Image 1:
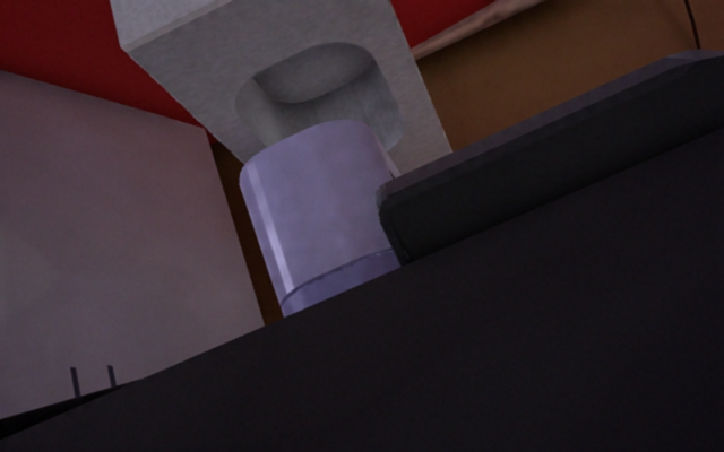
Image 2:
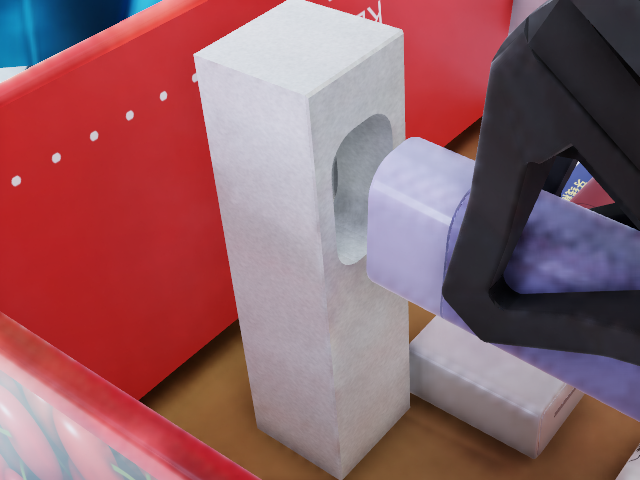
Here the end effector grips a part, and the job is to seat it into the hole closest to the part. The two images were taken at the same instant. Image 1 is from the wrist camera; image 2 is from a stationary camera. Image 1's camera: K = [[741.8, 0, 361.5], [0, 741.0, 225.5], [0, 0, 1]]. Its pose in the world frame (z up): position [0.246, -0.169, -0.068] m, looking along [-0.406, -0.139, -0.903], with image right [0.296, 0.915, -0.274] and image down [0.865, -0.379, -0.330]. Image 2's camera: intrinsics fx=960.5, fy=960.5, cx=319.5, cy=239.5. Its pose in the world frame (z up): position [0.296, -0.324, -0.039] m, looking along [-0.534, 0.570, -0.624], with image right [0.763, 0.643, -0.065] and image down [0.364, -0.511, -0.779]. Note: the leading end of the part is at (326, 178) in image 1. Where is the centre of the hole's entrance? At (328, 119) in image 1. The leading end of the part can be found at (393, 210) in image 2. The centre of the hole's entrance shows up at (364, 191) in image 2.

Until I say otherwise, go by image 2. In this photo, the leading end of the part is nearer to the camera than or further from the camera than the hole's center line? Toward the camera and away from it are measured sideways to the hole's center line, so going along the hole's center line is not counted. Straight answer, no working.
nearer
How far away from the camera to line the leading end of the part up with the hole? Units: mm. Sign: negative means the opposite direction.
3
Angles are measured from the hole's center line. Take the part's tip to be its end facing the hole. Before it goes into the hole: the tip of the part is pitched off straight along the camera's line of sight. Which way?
Toward the lens
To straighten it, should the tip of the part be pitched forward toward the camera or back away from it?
The tip should be pitched back away from the camera.
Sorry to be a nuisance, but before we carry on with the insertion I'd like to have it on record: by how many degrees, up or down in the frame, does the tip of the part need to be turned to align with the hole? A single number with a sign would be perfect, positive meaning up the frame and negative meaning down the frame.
-2°
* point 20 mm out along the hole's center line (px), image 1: (365, 223)
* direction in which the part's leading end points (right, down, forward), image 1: [-0.34, -0.87, 0.34]
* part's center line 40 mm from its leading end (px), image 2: (553, 286)
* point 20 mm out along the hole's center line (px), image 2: (436, 221)
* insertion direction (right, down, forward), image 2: [-0.77, -0.36, 0.53]
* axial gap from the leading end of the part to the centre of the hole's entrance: 11 mm
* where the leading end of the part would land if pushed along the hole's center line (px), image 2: (355, 194)
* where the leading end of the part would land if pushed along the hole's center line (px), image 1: (308, 124)
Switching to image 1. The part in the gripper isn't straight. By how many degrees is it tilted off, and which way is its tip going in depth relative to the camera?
4°, tip toward the camera
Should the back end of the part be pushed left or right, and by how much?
Left, 2°
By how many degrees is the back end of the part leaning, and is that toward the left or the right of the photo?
2°, toward the right.
